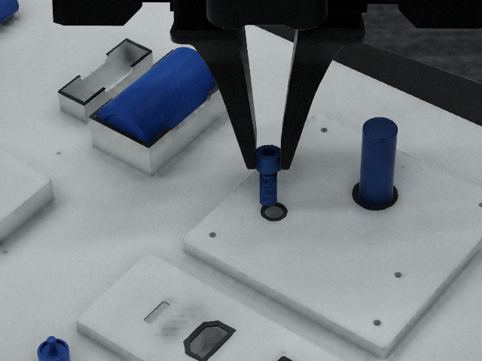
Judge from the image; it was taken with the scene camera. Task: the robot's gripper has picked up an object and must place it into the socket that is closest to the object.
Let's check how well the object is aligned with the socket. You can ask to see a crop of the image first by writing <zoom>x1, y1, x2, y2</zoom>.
<zoom>220, 140, 320, 240</zoom>
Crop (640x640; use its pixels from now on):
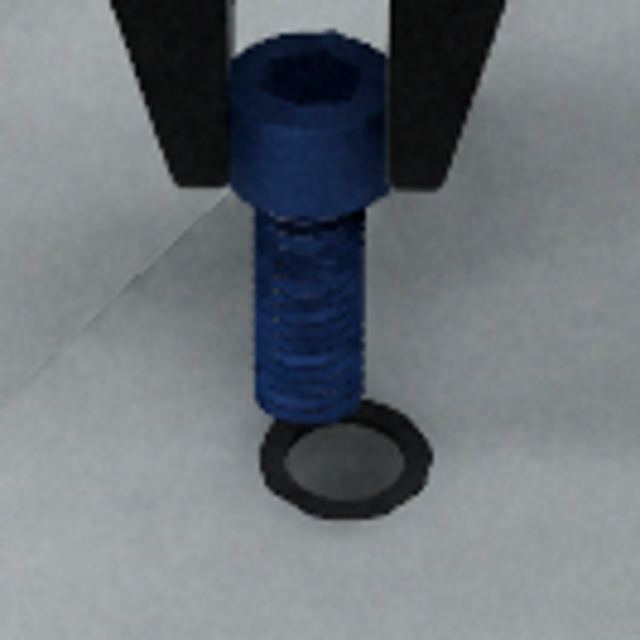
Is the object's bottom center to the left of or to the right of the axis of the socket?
Left
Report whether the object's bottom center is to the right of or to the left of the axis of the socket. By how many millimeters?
3 mm left
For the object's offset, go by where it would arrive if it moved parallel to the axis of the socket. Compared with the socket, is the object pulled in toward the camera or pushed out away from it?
Pushed out
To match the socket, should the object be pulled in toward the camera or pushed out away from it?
Pulled in
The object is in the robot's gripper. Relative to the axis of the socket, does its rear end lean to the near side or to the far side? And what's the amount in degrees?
8° to the far side
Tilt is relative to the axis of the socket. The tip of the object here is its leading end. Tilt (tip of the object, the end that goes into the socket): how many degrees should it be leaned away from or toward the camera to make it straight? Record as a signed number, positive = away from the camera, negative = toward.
8°
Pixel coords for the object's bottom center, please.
(308, 397)
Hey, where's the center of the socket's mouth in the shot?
(345, 457)
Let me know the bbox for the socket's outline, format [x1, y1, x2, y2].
[286, 415, 404, 500]
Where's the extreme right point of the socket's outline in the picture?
(405, 457)
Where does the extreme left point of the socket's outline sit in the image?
(284, 457)
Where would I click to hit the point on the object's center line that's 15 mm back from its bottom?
(310, 231)
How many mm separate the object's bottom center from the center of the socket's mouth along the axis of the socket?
1 mm
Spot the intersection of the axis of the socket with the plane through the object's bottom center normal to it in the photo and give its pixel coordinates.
(345, 445)
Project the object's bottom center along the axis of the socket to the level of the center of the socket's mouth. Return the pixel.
(308, 409)
